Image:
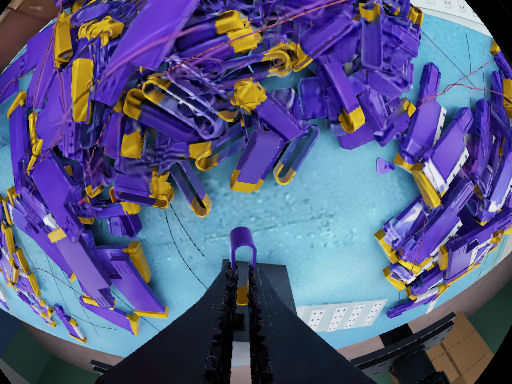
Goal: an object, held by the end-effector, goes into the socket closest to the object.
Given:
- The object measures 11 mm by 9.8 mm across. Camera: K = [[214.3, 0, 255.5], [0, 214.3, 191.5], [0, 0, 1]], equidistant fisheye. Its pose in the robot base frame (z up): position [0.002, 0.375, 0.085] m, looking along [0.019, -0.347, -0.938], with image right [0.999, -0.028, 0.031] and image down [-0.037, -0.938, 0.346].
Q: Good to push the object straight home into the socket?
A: No. Tilt the object's rear end 6 deg right and 6 deg away from the camera, pivoting on its leading end. Turn it 9 deg clockwise, as seen from its rear end. Shift the object 1 mm left and 3 mm toward the camera. Then push it straight in.
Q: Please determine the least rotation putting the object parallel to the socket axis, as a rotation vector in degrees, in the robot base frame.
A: [-5, 1, -7]
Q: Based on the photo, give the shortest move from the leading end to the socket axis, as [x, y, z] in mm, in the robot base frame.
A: [-1.6, 0.3, 2.8]
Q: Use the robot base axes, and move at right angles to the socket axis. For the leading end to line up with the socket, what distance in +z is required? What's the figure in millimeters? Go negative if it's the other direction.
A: 3
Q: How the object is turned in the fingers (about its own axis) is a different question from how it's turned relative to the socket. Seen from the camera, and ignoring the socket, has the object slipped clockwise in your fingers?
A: No
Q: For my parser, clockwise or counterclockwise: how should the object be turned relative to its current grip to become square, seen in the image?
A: clockwise
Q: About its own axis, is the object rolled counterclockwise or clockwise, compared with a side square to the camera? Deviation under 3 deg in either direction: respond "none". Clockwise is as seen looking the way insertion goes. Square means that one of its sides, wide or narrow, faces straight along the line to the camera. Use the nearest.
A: Counterclockwise
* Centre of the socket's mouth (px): (234, 321)
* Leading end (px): (241, 296)
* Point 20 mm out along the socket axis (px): (238, 299)
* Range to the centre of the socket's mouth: 12.5 cm
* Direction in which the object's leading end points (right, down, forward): [-0.05, 0.90, 0.43]
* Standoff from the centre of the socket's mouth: 19 mm
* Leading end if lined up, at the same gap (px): (238, 300)
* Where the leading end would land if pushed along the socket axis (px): (237, 317)
